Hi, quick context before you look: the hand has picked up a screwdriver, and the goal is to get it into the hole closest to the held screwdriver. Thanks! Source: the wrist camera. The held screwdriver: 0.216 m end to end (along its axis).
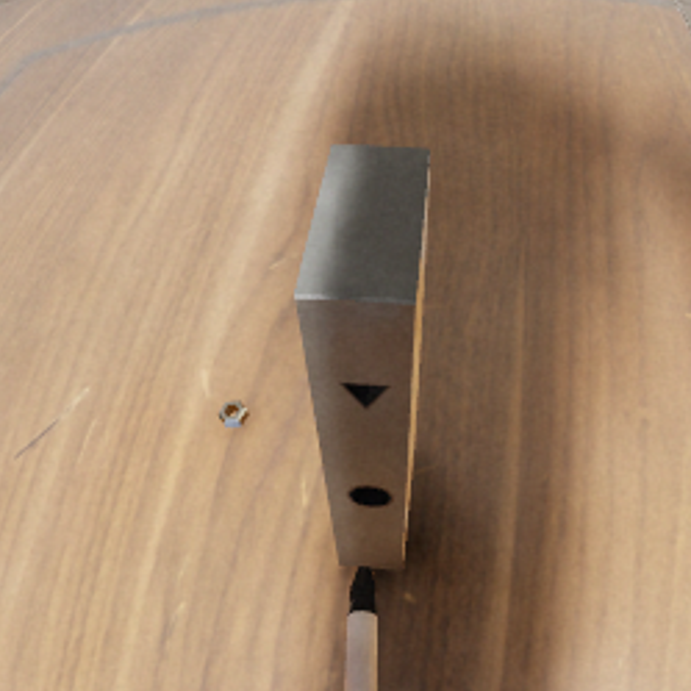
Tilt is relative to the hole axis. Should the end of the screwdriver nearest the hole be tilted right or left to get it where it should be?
right

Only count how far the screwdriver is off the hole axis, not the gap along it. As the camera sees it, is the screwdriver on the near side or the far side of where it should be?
the near side
